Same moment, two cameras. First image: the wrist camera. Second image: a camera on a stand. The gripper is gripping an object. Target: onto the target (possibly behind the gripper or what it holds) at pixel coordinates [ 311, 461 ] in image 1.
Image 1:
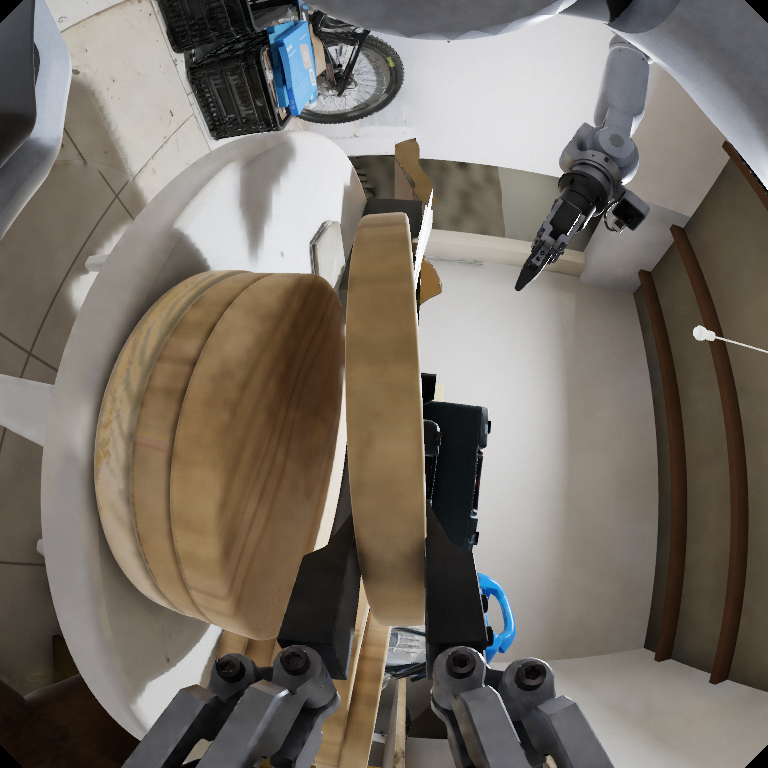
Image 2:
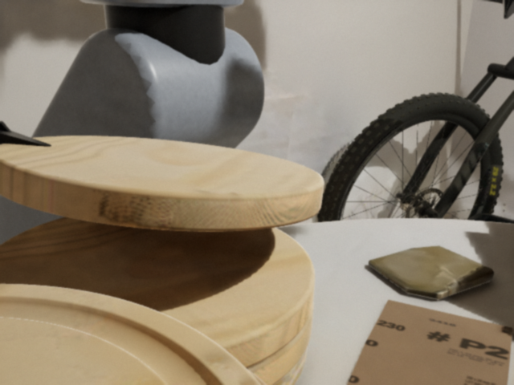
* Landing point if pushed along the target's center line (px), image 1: (312, 411)

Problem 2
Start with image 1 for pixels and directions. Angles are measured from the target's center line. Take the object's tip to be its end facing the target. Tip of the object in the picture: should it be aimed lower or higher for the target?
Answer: higher

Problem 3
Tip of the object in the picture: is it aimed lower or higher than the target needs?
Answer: lower
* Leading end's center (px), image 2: (163, 188)
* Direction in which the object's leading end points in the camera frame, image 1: [-1.00, 0.05, 0.08]

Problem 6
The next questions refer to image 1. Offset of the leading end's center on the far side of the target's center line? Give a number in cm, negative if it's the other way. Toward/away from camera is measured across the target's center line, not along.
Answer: -1.07

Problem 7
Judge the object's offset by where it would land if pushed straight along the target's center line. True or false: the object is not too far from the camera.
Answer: True
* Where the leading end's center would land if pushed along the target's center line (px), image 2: (163, 242)
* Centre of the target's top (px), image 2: (150, 261)
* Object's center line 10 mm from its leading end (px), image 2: (164, 173)
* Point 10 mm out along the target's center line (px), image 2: (150, 246)

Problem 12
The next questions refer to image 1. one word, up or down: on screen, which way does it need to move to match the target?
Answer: down
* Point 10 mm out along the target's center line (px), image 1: (327, 463)
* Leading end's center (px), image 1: (381, 420)
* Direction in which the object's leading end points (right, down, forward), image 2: [-0.11, 0.97, 0.19]
